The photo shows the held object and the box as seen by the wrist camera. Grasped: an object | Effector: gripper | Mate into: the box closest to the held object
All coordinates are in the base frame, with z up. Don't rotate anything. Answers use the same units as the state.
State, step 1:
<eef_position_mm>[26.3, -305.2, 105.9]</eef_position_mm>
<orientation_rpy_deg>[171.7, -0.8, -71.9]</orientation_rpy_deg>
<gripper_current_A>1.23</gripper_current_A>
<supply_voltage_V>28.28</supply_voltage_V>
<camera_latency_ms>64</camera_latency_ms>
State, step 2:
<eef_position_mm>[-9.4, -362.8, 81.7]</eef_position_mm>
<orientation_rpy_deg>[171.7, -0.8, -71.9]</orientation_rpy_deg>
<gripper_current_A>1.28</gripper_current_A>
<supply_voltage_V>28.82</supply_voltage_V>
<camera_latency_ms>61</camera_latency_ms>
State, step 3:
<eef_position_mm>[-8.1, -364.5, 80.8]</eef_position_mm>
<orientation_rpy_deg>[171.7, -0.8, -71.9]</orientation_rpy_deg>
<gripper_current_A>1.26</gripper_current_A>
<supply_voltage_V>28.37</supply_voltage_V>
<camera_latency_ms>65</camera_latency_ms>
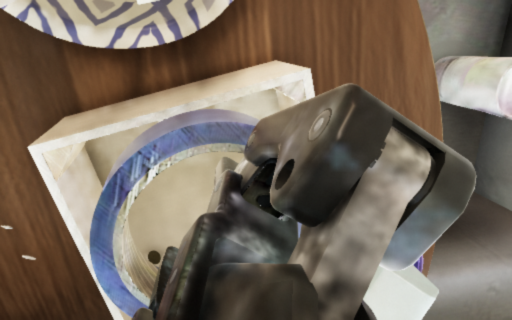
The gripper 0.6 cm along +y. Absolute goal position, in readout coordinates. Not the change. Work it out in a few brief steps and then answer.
Now at [-8.1, -364.5, 80.8]
Move by [0.0, 6.0, 0.0]
x: -8.1 + 0.0 = -8.1
y: -364.5 + 6.0 = -358.5
z: 80.8 + 0.0 = 80.8
Answer: [-8.1, -358.5, 80.8]

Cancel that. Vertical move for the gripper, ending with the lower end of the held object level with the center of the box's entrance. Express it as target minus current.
[0.0, 0.0, -14.3]

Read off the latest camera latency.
65 ms
